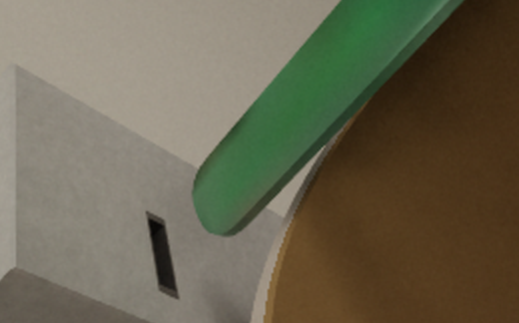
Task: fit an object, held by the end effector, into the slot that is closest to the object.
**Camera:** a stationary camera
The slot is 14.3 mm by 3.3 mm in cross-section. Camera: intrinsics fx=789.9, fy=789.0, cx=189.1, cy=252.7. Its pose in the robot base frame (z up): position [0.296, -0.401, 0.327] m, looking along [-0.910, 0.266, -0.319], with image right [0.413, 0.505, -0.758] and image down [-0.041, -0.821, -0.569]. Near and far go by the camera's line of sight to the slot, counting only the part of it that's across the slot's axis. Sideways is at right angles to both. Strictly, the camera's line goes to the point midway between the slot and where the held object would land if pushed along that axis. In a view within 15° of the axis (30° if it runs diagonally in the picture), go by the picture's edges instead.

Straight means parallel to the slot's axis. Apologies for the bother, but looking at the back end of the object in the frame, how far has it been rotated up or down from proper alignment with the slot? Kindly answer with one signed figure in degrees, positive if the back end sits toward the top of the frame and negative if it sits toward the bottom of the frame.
+4°

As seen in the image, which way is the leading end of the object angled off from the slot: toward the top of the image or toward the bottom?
bottom

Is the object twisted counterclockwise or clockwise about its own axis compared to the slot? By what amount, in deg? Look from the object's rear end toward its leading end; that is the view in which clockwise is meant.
Counterclockwise, 13°

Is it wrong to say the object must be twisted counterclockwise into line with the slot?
Yes

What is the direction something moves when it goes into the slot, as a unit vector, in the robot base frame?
[-0.73, -0.68, 0.00]

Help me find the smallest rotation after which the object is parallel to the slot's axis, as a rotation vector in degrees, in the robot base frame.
[-4, 4, 3]

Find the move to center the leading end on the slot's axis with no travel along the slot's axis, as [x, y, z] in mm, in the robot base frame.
[0.2, -0.3, 0.4]

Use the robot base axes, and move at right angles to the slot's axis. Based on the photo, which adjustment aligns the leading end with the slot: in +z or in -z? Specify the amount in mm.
0 mm

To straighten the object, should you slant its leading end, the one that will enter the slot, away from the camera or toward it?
toward

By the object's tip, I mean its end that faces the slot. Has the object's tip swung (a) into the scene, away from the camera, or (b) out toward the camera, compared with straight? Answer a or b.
a
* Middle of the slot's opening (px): (161, 253)
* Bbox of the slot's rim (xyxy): [148, 217, 176, 291]
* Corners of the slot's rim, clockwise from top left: (148, 217), (163, 225), (176, 291), (159, 284)
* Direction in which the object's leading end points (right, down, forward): [-0.57, 0.61, 0.55]
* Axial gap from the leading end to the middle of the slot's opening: 9 mm
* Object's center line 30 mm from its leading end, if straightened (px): (352, 77)
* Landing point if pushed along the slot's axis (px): (163, 253)
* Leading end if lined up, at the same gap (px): (200, 217)
